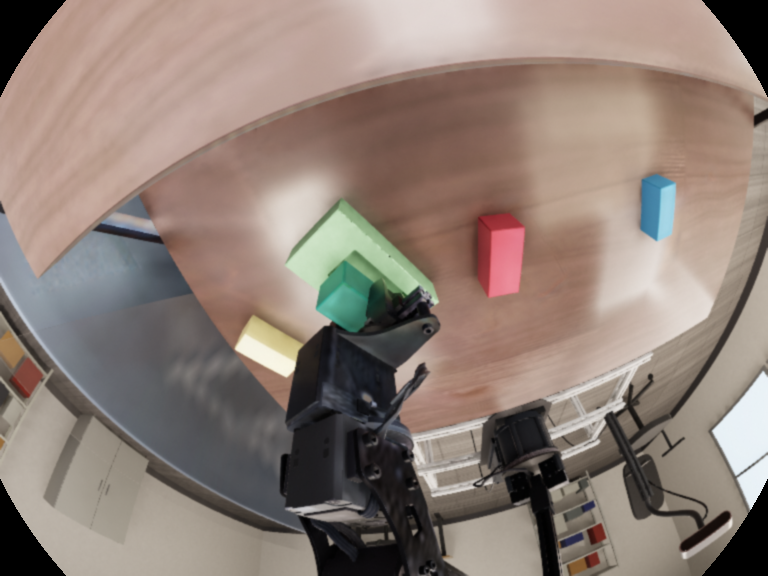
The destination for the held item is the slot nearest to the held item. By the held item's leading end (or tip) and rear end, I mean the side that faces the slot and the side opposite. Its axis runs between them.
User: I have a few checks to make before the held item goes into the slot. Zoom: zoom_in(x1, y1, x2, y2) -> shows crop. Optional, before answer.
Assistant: zoom_in(280, 170, 480, 370)
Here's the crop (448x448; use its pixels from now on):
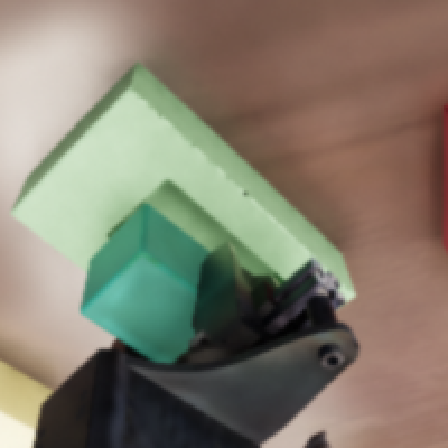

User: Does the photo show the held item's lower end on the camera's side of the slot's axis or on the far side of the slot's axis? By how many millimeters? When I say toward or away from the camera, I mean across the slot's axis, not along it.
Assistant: 2.7 mm to the far side

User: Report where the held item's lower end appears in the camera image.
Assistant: [187, 283]

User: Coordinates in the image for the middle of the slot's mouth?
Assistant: [203, 263]

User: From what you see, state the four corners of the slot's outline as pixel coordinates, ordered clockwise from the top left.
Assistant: [104, 236], [167, 177], [295, 289], [233, 337]

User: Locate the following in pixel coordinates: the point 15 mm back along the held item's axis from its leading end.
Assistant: [188, 310]

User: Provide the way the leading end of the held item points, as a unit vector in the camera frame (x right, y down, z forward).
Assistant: [-0.07, -0.55, 0.83]

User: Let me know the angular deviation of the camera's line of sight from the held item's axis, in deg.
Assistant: 35

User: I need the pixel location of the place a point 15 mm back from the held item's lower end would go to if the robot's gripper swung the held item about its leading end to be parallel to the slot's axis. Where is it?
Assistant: [187, 311]

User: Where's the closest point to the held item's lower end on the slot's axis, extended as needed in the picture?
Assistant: [203, 276]

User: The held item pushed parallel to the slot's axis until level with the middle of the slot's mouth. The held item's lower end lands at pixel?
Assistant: [187, 270]
